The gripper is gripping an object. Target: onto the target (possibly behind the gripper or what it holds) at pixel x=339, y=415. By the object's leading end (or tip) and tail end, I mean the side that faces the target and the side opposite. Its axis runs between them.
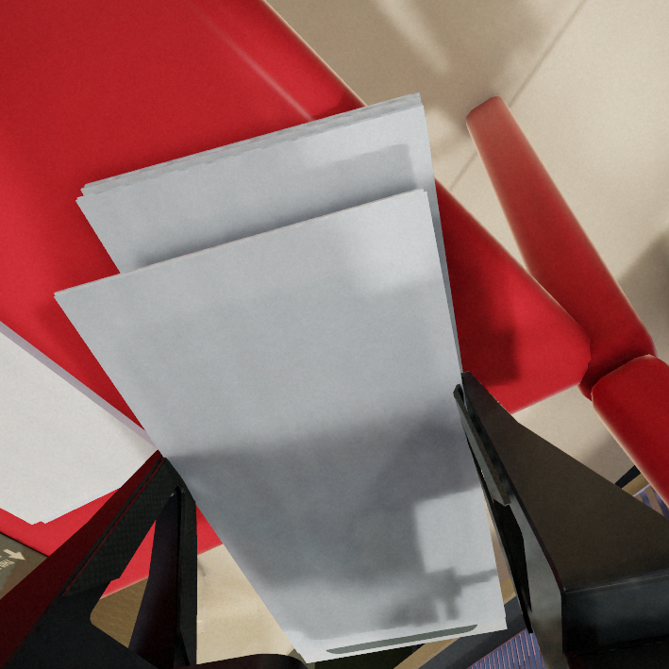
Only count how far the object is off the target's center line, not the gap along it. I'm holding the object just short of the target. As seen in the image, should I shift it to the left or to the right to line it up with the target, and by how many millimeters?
To the left, 1.4 mm

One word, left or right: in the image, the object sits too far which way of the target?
right

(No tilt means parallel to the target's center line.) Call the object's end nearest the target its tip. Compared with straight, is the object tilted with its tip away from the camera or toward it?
It's tilted with its tip away from the camera.

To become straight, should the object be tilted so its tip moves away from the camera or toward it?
It should be tilted so its tip moves toward the camera.

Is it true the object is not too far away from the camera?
No

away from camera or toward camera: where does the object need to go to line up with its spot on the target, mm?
toward camera, 11.3 mm

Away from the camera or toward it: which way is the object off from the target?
away
